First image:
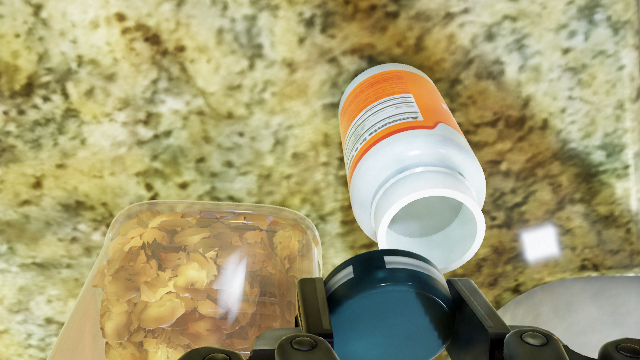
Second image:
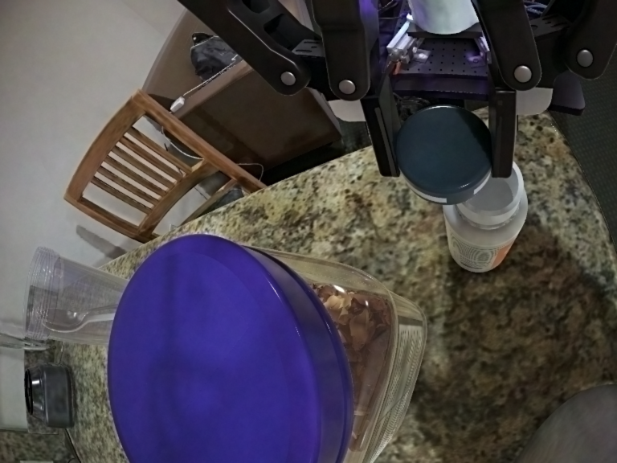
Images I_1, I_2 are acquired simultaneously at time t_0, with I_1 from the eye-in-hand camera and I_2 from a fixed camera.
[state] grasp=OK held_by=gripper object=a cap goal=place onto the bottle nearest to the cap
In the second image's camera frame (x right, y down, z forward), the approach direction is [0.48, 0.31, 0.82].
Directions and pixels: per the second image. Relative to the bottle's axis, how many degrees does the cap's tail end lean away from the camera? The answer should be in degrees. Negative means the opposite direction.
-3.6
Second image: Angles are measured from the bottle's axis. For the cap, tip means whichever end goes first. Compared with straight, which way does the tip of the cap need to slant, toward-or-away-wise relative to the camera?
Toward the camera
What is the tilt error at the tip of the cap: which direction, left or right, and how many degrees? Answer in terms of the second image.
Left, 1.5°
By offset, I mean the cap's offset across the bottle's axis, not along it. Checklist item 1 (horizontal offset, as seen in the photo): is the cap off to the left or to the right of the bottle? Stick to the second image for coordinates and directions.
Left
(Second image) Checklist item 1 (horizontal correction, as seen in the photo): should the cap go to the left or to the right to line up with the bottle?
Right
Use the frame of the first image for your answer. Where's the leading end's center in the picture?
(382, 296)
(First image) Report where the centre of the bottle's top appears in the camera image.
(431, 234)
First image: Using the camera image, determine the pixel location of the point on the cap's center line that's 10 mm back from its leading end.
(387, 322)
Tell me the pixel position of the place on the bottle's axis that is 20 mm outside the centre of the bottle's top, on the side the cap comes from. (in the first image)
(444, 273)
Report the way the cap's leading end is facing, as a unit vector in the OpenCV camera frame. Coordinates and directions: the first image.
[-0.06, -0.56, 0.83]
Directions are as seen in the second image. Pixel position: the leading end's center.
(445, 160)
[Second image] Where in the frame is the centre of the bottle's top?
(488, 180)
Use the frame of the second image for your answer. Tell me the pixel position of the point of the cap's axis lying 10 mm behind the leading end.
(444, 148)
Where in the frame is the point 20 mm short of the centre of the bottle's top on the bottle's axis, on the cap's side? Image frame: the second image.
(490, 158)
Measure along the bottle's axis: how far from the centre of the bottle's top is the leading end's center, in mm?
25.3 mm
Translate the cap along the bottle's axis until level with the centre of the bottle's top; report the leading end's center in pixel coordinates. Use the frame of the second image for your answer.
(449, 188)
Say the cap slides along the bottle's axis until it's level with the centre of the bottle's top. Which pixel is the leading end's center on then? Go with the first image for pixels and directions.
(372, 245)
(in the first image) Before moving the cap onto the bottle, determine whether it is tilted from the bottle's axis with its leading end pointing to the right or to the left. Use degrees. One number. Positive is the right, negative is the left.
-0.3
